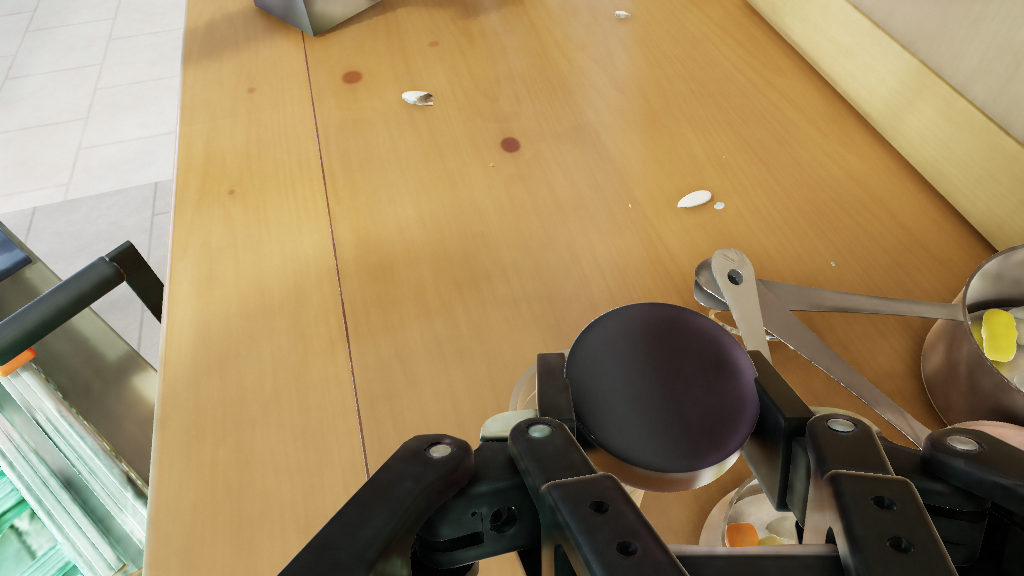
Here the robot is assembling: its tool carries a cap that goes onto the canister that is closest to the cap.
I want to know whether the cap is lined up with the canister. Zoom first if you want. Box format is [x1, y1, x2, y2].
[410, 36, 950, 576]
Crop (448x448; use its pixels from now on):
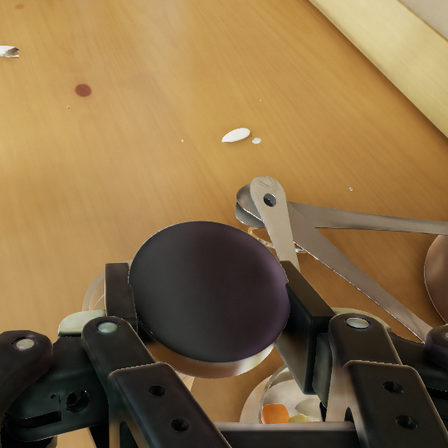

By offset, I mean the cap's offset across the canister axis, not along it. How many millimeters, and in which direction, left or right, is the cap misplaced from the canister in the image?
16.9 mm, right

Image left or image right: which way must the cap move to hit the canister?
Image left

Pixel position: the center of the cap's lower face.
(202, 304)

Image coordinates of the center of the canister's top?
(143, 310)

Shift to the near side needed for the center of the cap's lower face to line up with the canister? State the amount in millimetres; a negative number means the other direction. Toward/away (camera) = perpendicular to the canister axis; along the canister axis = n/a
-0.1

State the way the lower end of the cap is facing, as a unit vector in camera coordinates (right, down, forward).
[0.04, 0.61, 0.79]

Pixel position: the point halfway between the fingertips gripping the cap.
(194, 289)

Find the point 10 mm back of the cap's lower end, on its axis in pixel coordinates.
(207, 287)

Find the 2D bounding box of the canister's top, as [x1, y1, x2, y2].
[83, 259, 205, 368]

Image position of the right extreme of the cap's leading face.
(281, 321)

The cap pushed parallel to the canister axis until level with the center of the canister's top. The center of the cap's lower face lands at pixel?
(197, 322)

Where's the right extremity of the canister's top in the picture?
(205, 323)

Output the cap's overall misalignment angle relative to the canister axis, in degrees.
1
